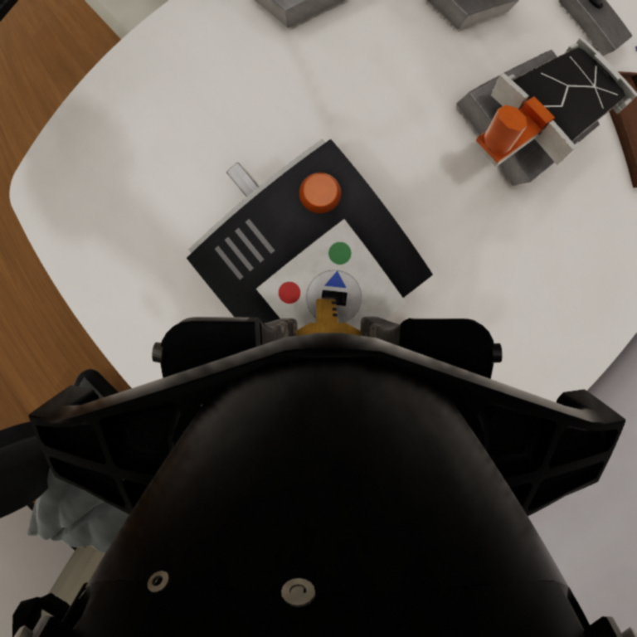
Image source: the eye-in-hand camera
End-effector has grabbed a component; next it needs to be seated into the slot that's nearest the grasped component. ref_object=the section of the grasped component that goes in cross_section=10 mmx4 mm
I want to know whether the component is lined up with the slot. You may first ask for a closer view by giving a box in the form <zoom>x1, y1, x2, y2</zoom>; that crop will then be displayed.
<zoom>280, 260, 380, 360</zoom>
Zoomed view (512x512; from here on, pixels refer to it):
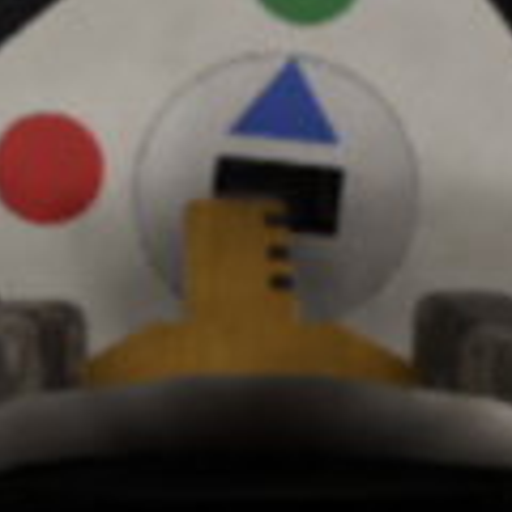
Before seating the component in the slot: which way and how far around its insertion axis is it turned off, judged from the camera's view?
counterclockwise 6°
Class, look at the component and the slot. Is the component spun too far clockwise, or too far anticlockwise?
anticlockwise
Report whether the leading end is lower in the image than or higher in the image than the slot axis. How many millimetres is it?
higher, 0.1 mm
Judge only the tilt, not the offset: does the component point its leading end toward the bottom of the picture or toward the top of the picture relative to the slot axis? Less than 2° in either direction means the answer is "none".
up
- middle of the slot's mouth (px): (276, 195)
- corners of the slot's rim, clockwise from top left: (222, 161), (337, 173), (330, 229), (216, 218)
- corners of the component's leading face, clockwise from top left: (187, 192), (277, 192), (276, 217), (187, 217)
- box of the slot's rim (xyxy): [216, 161, 337, 229]
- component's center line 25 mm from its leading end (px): (242, 349)
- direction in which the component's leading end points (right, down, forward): [-0.02, -0.56, 0.83]
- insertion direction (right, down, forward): [-0.01, -0.25, 0.97]
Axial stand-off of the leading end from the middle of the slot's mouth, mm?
Unclear from nearly end-on: about 0 to 9 mm. A side view would help.
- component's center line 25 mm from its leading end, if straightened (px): (240, 259)
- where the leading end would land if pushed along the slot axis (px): (230, 194)
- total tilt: 20°
